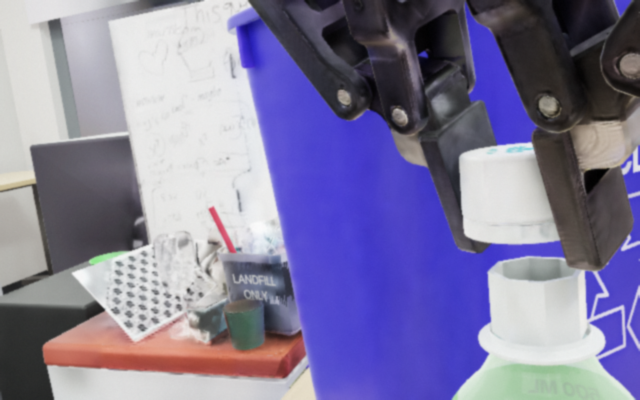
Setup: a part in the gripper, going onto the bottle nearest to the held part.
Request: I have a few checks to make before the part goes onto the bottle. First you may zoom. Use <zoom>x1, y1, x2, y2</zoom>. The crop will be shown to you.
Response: <zoom>400, 90, 630, 320</zoom>
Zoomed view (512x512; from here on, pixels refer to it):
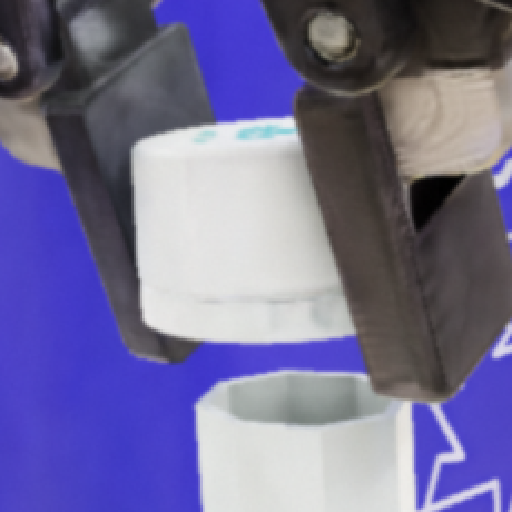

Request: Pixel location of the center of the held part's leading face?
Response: (275, 311)

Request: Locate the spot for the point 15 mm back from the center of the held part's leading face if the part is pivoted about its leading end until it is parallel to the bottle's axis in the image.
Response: (267, 182)

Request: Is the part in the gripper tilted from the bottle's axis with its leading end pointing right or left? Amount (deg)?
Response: 0 degrees

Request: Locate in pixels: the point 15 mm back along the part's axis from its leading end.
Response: (267, 182)

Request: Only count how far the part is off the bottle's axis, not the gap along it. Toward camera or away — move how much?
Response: 5.7 mm away from the camera.

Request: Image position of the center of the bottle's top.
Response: (301, 398)

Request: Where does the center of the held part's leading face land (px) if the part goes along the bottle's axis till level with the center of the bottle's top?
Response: (281, 412)

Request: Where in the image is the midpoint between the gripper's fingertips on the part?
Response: (314, 340)

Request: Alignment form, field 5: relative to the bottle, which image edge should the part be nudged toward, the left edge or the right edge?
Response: Right edge

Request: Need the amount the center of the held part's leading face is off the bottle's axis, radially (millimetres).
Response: 6.1

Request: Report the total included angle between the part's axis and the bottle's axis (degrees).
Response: 0
